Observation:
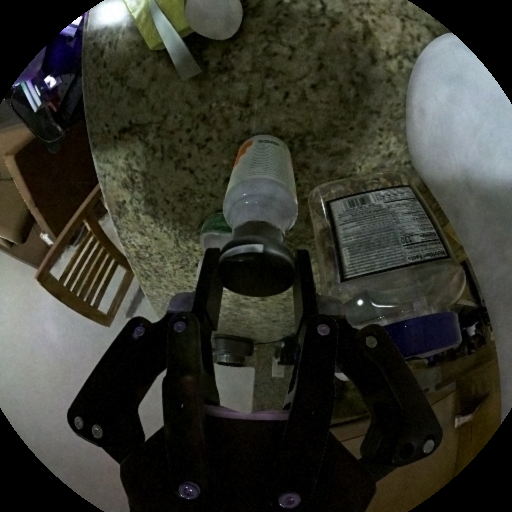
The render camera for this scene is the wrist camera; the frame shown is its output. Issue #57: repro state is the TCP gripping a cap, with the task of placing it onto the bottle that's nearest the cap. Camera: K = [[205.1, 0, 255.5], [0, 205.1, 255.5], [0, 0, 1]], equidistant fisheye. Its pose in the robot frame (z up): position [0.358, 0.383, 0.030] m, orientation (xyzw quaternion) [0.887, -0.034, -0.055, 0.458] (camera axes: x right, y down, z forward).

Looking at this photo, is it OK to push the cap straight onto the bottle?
Yes. It's lined up and straight, so guide it straight on.
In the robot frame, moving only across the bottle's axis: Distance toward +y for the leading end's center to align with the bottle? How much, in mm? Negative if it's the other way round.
-0.3
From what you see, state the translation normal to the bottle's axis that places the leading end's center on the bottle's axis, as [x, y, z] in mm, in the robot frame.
[-0.4, -0.3, 0.0]
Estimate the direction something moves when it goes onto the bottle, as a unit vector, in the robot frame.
[0.00, 0.00, -1.00]
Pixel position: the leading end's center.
[256, 258]
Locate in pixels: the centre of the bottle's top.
[257, 239]
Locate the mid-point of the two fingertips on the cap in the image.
[256, 261]
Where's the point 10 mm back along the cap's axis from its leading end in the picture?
[256, 274]
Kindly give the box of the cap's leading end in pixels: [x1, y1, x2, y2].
[220, 234, 293, 277]
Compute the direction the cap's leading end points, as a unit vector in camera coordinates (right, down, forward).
[0.05, -0.81, 0.58]
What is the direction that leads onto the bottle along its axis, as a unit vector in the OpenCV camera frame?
[0.07, -0.82, 0.57]
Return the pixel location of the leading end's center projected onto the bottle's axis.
[256, 259]
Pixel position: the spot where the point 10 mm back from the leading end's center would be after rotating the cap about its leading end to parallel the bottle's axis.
[255, 274]
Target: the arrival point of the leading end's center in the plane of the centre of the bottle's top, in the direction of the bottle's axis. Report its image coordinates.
[258, 239]
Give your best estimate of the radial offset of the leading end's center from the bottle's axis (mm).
0.5
